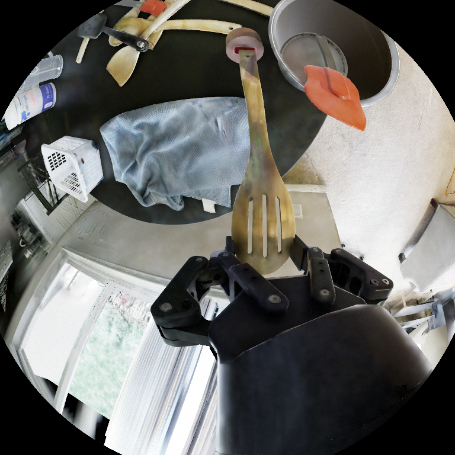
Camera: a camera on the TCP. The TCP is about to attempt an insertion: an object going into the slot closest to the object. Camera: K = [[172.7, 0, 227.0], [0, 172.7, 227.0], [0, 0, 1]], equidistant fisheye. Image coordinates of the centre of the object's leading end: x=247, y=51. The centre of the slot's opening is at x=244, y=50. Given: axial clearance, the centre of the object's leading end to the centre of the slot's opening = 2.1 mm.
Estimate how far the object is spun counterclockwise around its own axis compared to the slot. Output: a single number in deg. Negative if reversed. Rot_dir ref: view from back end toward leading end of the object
-0.2

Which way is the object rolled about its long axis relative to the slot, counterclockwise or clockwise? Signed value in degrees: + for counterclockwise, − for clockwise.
-0.2

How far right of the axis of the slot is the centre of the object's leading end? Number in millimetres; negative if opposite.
3

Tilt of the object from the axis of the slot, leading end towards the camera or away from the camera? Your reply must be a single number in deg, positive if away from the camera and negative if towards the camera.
-4.1

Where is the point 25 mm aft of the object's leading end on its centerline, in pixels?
x=248, y=59

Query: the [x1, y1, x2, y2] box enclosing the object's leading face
[238, 49, 255, 52]

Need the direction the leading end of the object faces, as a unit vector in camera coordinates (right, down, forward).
[-0.02, -1.00, -0.01]

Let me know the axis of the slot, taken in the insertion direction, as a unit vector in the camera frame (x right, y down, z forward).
[0.00, -1.00, 0.06]

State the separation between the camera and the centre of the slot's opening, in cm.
29.0 cm

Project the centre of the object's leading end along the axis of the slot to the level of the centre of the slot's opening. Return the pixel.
x=246, y=50
